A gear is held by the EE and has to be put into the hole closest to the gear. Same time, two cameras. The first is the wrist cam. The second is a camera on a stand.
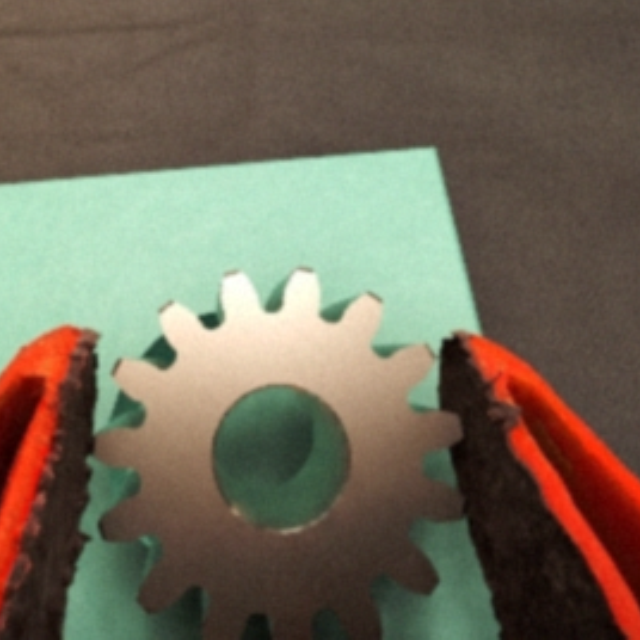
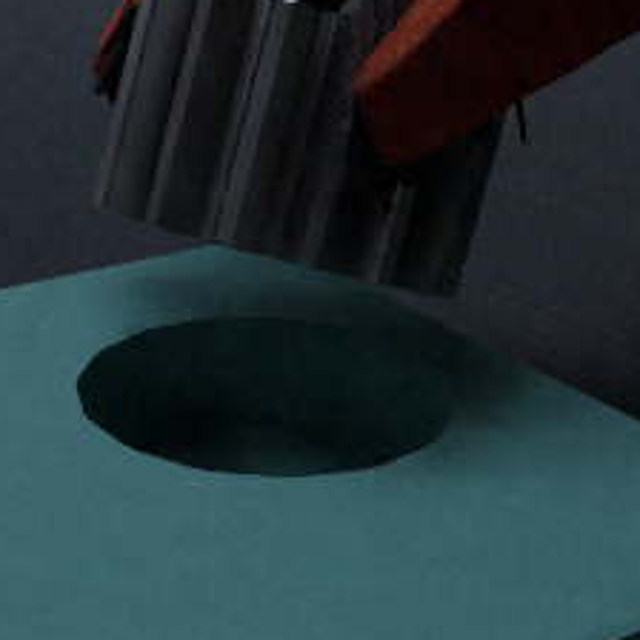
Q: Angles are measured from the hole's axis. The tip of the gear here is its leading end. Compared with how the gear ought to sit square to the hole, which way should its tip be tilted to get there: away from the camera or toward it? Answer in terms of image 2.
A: Away from the camera
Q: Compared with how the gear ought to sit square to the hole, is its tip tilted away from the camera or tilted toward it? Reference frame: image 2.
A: Toward it
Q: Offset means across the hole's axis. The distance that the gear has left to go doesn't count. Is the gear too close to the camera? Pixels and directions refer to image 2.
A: No.
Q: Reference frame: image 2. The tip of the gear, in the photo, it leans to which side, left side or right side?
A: left
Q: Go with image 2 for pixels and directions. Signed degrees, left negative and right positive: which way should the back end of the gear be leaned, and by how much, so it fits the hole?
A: -12°
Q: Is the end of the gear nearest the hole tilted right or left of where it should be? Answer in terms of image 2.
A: left
